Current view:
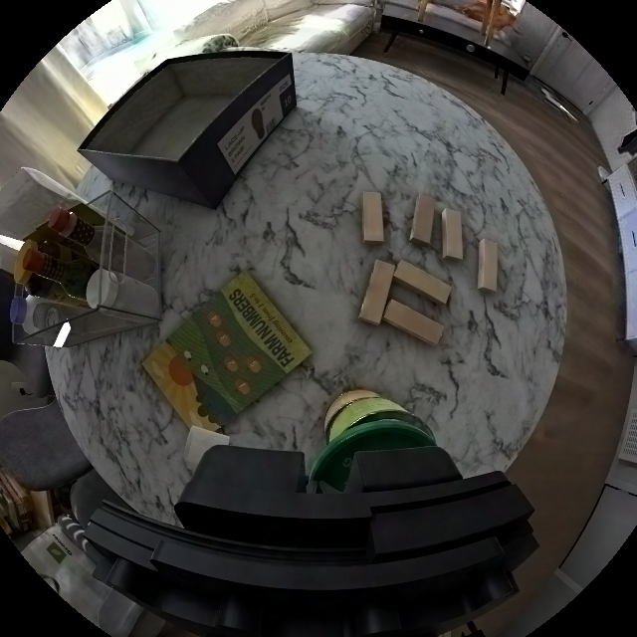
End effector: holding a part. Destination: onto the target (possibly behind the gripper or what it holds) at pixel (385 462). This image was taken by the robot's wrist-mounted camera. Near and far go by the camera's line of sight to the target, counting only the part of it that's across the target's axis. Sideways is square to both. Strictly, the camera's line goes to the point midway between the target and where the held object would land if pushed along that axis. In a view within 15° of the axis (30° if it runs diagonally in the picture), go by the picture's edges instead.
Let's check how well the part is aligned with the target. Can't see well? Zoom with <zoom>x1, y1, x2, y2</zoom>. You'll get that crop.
<zoom>250, 350, 520, 620</zoom>
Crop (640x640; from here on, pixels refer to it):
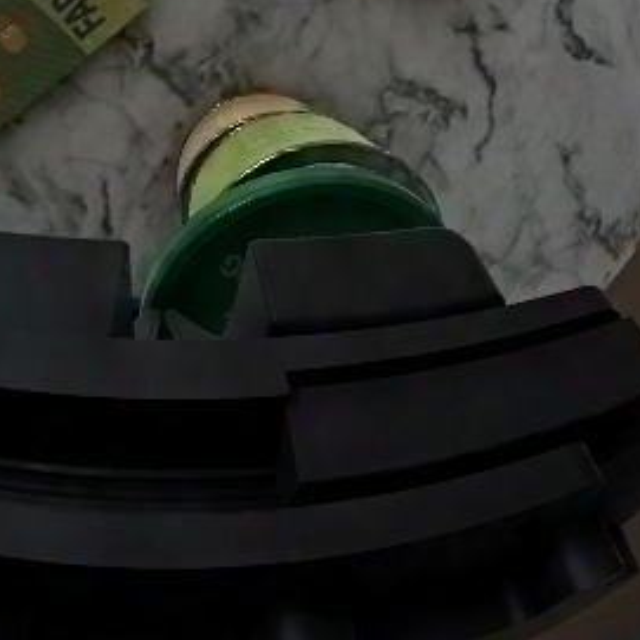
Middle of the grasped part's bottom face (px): [305, 314]
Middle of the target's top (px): [322, 266]
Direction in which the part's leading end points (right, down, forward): [0.00, 0.09, 1.00]
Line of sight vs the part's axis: 34°
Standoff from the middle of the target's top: 32.2 mm
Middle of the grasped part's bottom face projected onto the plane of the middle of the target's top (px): [285, 268]
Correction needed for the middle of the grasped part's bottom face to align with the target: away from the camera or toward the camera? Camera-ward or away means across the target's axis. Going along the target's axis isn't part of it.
Away
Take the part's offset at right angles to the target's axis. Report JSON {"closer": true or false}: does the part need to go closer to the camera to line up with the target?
{"closer": false}
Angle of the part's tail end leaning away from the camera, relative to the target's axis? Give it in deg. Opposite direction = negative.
3
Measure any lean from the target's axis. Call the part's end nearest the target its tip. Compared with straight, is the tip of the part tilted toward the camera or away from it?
The tip is tilted 3° toward the camera.
